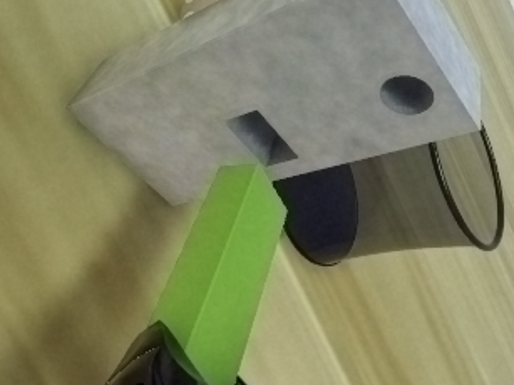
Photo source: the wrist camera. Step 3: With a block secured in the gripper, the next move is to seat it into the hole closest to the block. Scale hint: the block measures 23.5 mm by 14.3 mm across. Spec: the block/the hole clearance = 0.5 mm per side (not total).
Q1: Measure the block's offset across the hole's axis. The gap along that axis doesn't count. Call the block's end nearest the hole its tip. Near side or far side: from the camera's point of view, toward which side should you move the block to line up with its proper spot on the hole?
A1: Near side

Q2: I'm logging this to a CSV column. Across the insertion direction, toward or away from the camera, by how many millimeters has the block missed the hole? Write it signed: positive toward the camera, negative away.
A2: -3.0

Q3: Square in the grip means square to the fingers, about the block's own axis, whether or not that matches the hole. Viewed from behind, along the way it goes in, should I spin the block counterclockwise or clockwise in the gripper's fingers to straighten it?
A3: counterclockwise

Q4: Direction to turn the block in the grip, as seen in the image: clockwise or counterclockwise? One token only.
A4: counterclockwise

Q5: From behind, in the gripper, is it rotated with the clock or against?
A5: with

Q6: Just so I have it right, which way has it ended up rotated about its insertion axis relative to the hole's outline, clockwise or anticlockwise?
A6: Clockwise

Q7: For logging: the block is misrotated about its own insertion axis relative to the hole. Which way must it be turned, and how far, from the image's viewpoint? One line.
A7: counterclockwise 13 degrees

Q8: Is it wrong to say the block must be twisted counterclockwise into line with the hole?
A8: No

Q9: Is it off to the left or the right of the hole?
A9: right

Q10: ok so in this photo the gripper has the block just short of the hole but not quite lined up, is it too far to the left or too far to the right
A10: too far to the right
